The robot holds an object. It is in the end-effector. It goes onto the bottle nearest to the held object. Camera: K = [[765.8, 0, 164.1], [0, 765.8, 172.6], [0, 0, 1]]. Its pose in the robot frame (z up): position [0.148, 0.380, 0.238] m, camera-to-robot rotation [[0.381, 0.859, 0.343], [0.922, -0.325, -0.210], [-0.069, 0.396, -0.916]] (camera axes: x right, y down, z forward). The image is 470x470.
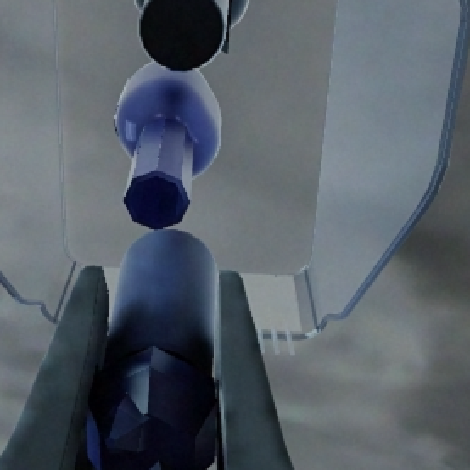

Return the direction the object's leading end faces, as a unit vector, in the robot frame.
[0.02, -0.02, -1.00]
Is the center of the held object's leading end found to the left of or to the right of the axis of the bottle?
right
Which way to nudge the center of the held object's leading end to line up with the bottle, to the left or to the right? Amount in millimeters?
5.2 mm left
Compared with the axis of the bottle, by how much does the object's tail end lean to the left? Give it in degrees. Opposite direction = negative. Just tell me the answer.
0
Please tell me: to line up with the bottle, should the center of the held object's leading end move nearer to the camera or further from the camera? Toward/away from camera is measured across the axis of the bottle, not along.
nearer
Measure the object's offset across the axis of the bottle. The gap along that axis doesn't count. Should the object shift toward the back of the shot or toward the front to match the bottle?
Toward the front
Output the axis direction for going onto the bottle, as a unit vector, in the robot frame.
[0.00, 0.00, -1.00]
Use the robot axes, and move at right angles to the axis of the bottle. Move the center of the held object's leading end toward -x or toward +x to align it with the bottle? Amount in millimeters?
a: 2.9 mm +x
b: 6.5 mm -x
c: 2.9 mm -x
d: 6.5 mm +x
b
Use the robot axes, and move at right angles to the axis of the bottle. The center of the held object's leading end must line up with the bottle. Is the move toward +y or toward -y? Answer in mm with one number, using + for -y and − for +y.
2.2
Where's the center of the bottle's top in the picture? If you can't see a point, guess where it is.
(156, 201)
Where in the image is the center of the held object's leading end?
(169, 271)
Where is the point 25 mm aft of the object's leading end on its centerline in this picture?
(161, 339)
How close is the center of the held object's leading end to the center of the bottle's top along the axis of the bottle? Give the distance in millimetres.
23.5 mm
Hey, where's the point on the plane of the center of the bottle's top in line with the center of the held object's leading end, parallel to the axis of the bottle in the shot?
(175, 221)
